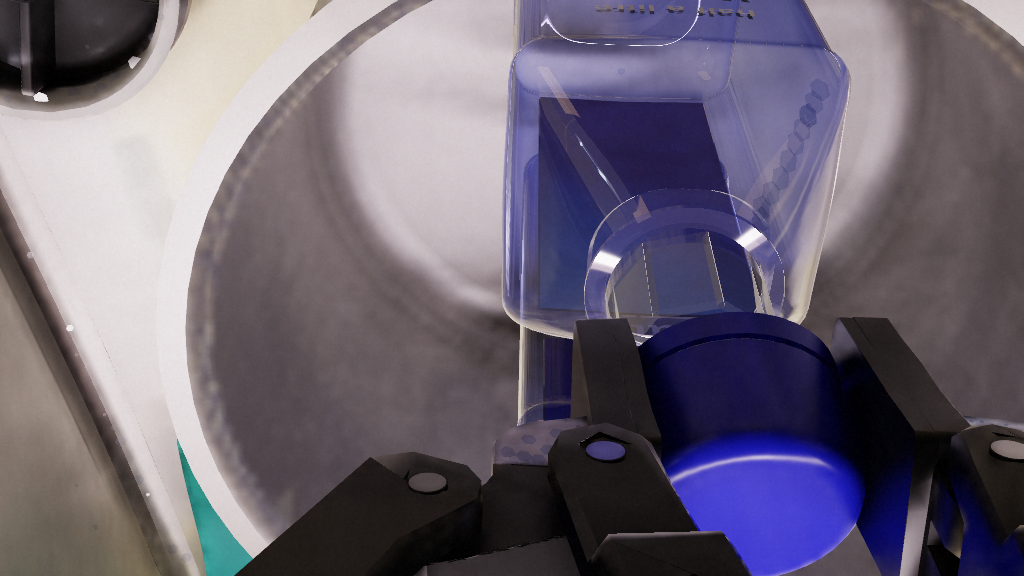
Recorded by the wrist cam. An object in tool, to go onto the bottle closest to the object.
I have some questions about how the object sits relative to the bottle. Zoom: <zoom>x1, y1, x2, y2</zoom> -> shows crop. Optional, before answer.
<zoom>530, 196, 910, 576</zoom>
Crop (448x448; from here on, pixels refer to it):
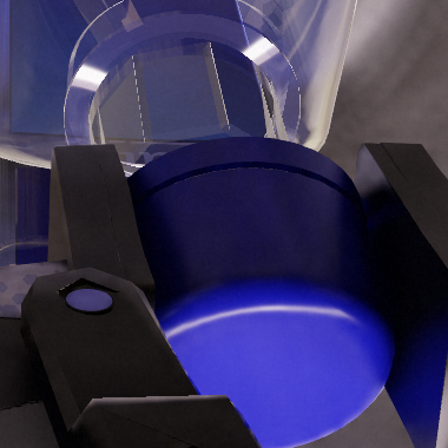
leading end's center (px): (229, 231)
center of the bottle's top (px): (199, 210)
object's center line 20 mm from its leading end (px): (253, 366)
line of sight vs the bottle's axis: 37.2°
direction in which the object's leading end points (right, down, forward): [-0.01, -0.68, 0.73]
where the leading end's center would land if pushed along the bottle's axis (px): (223, 205)
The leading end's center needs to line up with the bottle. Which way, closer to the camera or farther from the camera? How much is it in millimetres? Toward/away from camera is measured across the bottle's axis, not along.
0.0 mm
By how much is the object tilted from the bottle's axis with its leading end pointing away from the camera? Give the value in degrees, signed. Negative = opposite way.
-10.3
